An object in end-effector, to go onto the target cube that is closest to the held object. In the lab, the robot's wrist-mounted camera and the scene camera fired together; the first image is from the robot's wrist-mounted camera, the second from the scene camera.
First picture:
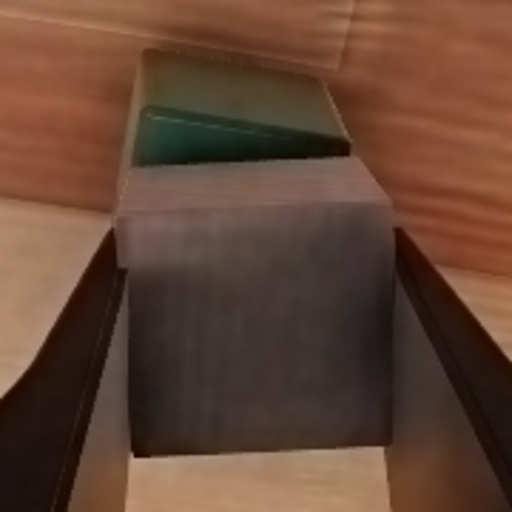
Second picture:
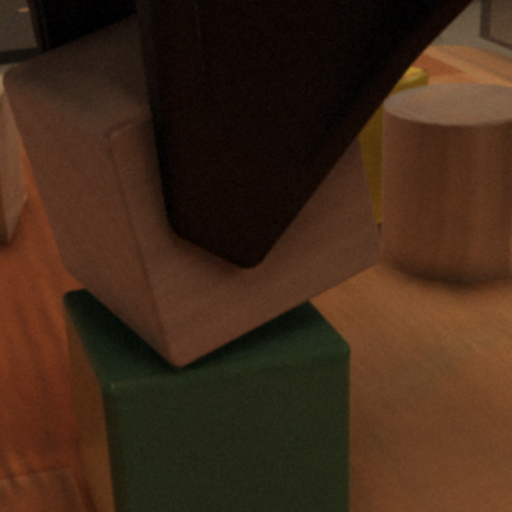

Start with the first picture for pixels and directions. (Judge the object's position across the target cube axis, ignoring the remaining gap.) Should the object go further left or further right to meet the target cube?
left
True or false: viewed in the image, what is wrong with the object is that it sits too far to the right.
True
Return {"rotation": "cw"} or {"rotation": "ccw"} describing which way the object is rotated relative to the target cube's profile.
{"rotation": "ccw"}
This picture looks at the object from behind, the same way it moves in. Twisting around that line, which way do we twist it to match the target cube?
Clockwise.
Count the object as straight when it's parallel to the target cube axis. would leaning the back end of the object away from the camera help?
yes
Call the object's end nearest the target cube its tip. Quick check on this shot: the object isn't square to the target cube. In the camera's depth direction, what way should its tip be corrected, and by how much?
Toward the camera, 12°
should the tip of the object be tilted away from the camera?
no
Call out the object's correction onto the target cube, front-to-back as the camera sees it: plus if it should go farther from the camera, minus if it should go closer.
-4.7 mm
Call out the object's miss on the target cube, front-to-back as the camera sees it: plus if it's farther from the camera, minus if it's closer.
+4.7 mm
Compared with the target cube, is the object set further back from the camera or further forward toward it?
Further back
